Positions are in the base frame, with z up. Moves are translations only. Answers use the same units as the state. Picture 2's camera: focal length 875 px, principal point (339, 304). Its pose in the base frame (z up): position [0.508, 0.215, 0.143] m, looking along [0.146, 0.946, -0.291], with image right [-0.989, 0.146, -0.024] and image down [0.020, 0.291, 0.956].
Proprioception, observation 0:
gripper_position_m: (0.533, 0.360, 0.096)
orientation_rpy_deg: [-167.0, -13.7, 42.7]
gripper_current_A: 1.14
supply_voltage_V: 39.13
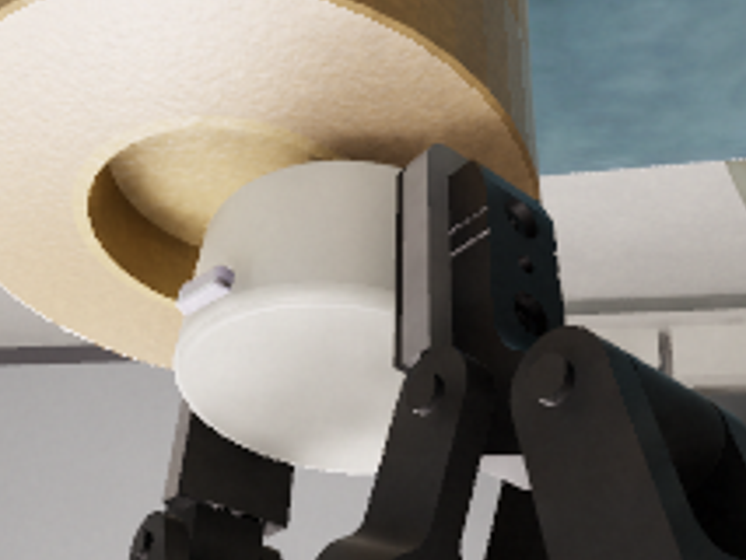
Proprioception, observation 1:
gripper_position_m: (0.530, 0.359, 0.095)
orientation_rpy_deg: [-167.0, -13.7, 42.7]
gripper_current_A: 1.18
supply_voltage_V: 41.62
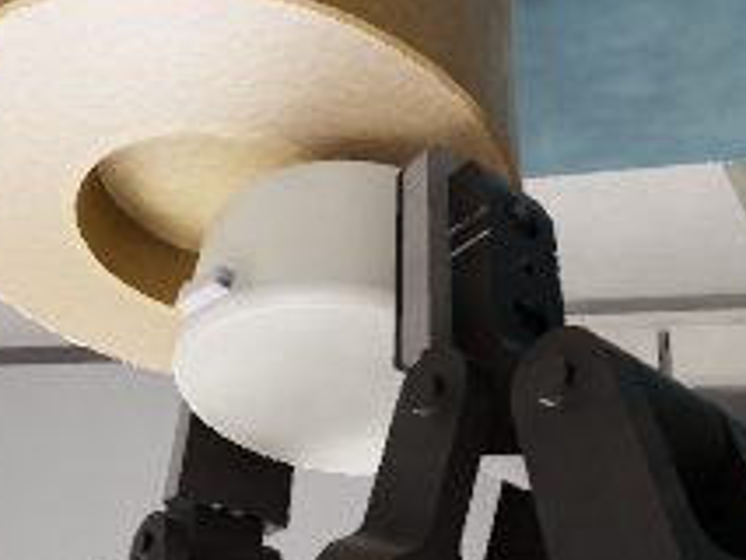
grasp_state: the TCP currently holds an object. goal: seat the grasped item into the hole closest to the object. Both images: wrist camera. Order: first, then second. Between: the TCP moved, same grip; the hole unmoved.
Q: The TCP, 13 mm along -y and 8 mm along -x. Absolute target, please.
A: (0.522, 0.346, 0.095)
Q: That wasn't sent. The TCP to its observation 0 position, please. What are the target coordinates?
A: (0.533, 0.360, 0.096)
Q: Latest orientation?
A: [-167.0, -13.7, 42.7]
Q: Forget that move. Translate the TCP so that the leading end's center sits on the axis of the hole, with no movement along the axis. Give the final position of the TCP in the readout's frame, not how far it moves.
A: (0.557, 0.361, 0.096)
